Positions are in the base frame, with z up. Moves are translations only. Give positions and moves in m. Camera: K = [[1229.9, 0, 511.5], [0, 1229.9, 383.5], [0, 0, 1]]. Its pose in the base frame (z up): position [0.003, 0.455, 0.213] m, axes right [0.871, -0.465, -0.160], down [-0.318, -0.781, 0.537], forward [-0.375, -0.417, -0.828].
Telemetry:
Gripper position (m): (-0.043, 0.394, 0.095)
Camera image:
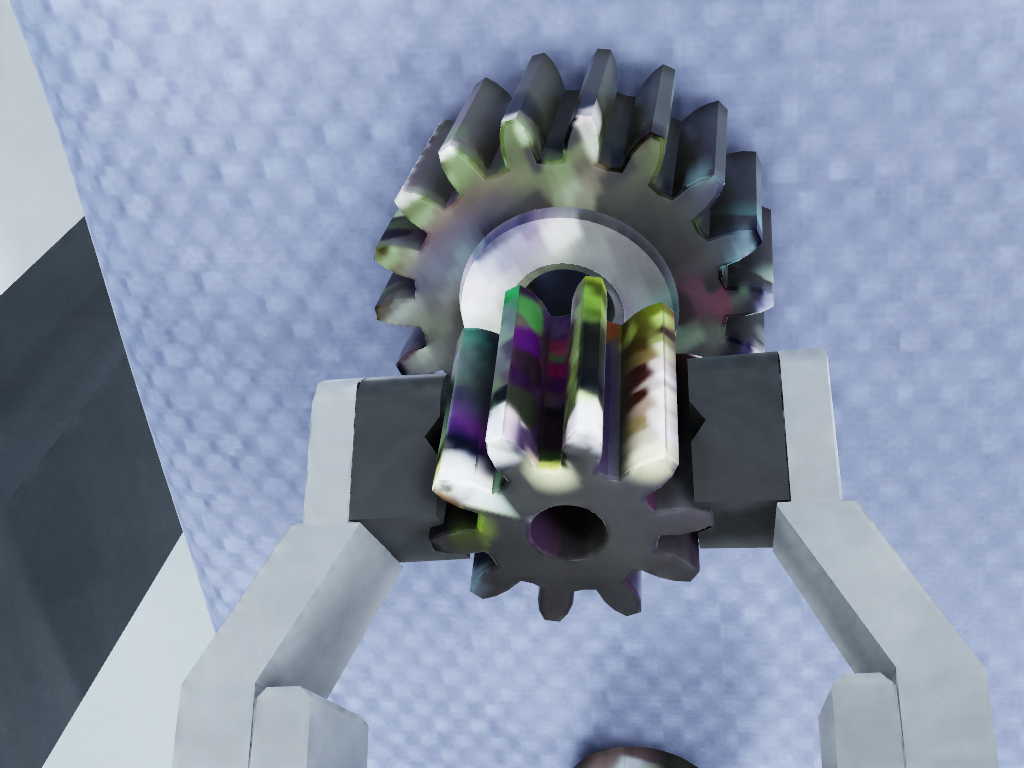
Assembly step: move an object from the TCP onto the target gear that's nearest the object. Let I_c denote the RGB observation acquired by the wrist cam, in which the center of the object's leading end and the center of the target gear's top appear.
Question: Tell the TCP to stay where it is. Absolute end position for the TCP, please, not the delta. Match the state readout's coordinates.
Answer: (-0.043, 0.394, 0.095)
